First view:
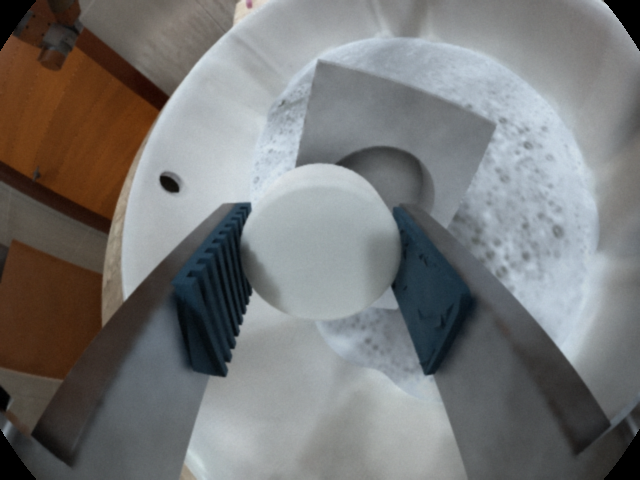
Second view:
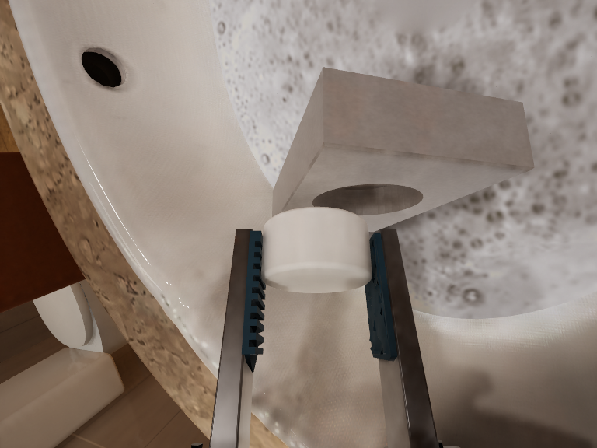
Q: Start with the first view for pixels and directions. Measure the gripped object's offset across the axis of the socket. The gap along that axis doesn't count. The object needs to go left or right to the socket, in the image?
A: Right
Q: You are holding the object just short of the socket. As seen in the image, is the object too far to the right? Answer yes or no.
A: No
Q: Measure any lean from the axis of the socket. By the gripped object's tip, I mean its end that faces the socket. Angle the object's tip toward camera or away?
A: toward
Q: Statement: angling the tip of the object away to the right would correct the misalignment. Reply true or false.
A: true
